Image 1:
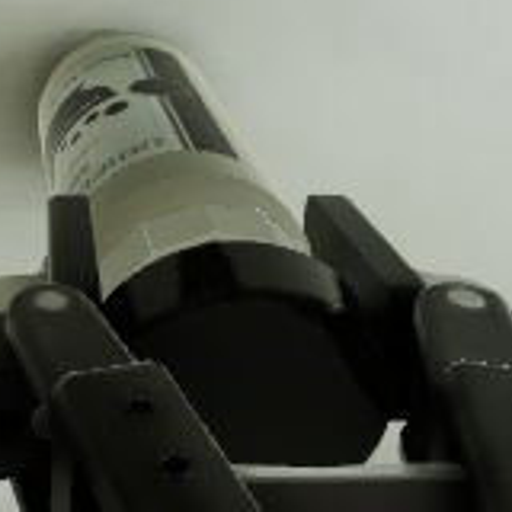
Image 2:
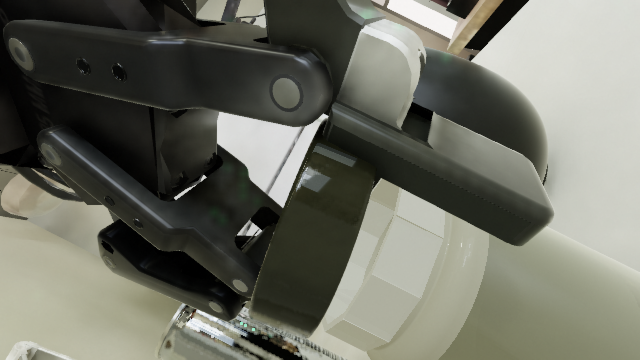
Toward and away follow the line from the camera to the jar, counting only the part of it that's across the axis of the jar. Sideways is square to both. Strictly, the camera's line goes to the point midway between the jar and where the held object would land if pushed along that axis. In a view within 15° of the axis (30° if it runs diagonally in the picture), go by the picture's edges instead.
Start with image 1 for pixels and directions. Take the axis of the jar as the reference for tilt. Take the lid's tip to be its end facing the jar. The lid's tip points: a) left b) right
b
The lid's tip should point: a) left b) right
a
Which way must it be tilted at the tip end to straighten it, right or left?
left
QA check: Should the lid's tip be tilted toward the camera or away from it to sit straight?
The tip should be tilted 2° away from the camera.
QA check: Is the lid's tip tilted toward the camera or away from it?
The tip is tilted 2° toward the camera.
